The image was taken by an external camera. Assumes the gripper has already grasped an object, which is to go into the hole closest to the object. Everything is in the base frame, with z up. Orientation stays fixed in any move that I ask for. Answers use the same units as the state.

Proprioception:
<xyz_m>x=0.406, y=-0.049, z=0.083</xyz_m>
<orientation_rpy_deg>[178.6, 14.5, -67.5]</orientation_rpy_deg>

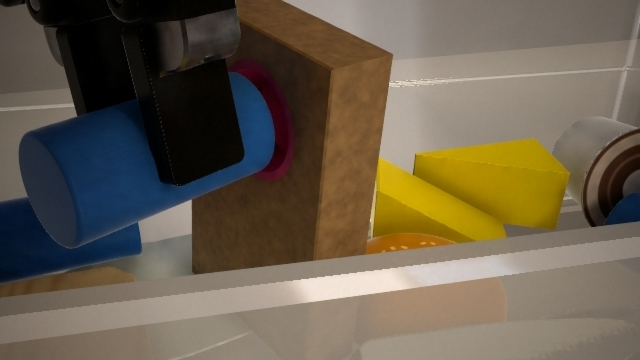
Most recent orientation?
[178.6, 14.5, -67.5]
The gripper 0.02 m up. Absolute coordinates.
x=0.406, y=-0.049, z=0.103
